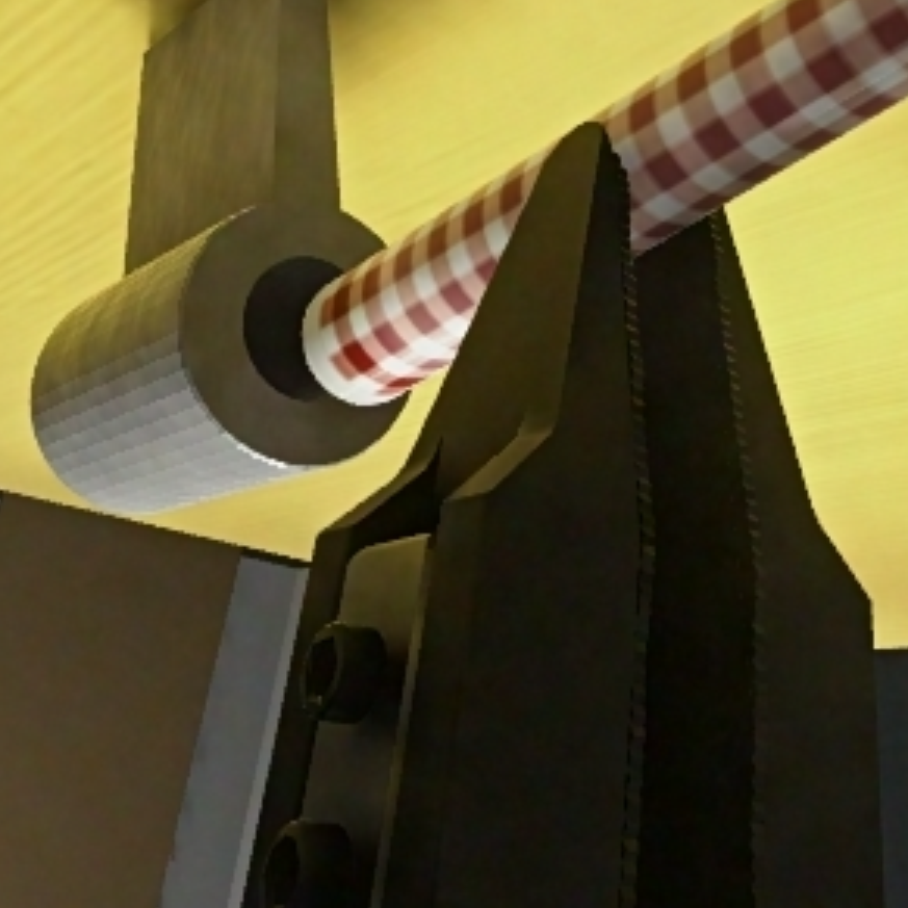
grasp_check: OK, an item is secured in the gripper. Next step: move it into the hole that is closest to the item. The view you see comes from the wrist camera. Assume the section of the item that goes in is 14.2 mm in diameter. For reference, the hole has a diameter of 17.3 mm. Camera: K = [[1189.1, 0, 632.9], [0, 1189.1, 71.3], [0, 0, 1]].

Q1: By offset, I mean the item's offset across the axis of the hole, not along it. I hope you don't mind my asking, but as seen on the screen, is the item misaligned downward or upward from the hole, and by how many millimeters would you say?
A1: Downward, 3.8 mm
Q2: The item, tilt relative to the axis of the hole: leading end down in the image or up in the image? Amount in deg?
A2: Down, 7 degrees
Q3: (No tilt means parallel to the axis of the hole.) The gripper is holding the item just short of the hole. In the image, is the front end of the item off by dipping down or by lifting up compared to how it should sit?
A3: down
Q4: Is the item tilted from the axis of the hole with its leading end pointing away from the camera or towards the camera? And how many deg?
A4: Towards, 1 degree
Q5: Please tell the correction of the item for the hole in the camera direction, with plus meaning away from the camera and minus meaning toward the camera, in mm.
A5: +3.8 mm
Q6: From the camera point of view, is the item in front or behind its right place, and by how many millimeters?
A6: In front, 3.8 mm
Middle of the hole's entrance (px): (310, 327)
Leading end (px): (352, 346)
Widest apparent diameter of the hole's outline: 146 px
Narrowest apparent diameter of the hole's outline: 128 px
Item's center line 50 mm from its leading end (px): (658, 157)
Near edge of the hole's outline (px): (247, 351)
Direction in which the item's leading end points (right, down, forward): [-0.66, 0.46, 0.59]
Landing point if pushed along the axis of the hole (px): (294, 368)
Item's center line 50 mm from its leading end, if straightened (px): (680, 222)
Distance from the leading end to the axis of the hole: 0.53 cm
